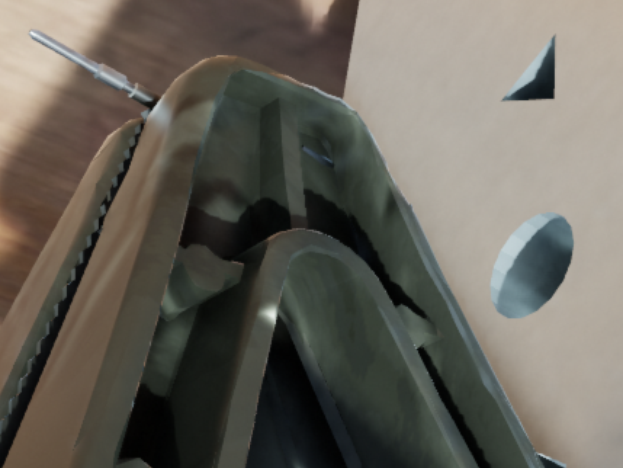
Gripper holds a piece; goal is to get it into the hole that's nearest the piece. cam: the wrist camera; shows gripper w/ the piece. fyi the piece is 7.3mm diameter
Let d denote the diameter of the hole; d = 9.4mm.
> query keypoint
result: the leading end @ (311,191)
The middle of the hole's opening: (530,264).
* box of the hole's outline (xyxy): [490, 212, 574, 318]
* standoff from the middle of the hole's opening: 21.8 mm
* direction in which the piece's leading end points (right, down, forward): [0.78, 0.46, 0.42]
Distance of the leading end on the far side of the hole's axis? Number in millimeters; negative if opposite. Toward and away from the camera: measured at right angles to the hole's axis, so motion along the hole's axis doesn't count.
-4.3
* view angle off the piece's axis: 60.1°
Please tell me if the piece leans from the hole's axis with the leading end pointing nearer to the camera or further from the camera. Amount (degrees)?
5.7° further
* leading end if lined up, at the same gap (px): (313,139)
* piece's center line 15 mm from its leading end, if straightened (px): (132,90)
